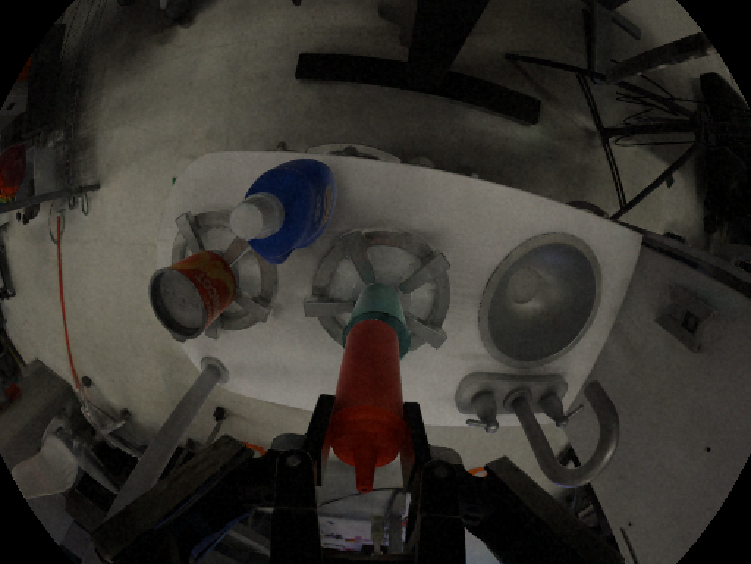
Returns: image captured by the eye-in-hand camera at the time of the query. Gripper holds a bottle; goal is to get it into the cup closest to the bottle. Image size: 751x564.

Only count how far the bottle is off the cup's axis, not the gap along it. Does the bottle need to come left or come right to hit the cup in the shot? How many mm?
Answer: Right, 3 mm

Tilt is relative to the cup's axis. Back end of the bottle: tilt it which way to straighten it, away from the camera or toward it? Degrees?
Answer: Away from the camera, 3°

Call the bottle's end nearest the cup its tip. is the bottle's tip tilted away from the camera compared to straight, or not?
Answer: yes

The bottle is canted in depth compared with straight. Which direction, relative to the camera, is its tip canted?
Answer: Away from the camera

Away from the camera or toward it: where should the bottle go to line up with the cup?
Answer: Away from it
